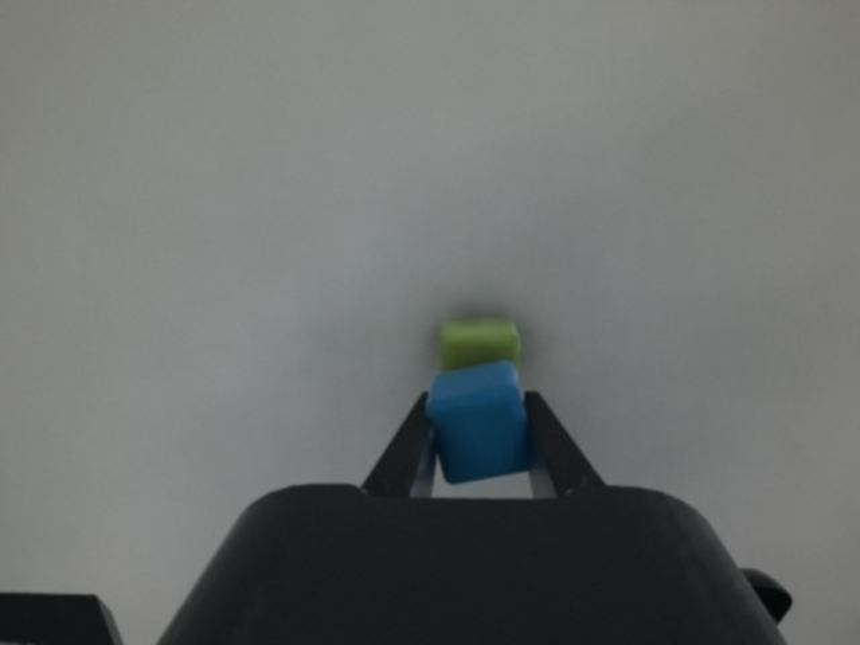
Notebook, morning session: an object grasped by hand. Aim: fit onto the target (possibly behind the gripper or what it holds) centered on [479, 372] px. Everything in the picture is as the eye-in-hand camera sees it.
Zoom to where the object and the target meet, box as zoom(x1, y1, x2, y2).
zoom(390, 260, 600, 470)
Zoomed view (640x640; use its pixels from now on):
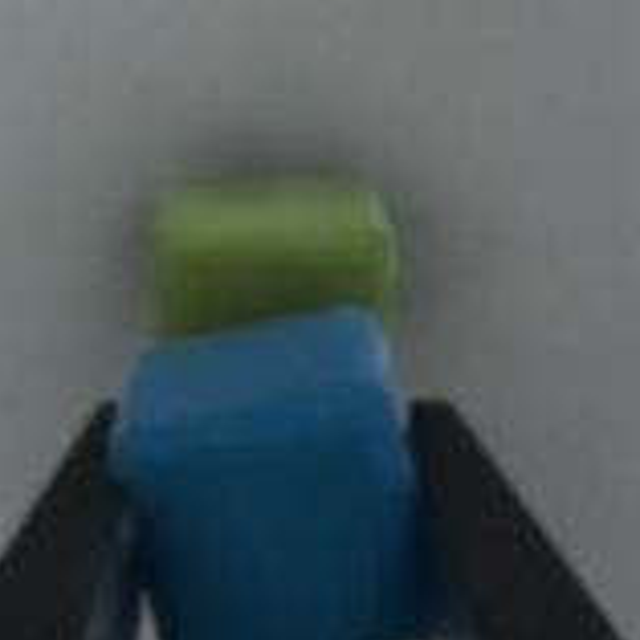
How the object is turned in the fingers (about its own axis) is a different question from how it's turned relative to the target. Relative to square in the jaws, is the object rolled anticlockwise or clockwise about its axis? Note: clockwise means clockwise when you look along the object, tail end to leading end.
anticlockwise
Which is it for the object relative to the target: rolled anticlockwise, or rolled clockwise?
anticlockwise
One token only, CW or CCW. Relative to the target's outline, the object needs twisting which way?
CW
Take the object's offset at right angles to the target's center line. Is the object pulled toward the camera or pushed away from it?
pushed
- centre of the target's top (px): [271, 343]
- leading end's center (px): [273, 434]
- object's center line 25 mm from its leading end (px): [276, 541]
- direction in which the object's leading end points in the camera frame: [0.08, -0.24, 0.97]
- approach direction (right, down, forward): [0.07, -0.24, 0.97]
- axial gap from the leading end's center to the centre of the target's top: 0.011 m
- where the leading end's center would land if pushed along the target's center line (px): [271, 397]
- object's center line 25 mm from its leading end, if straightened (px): [278, 541]
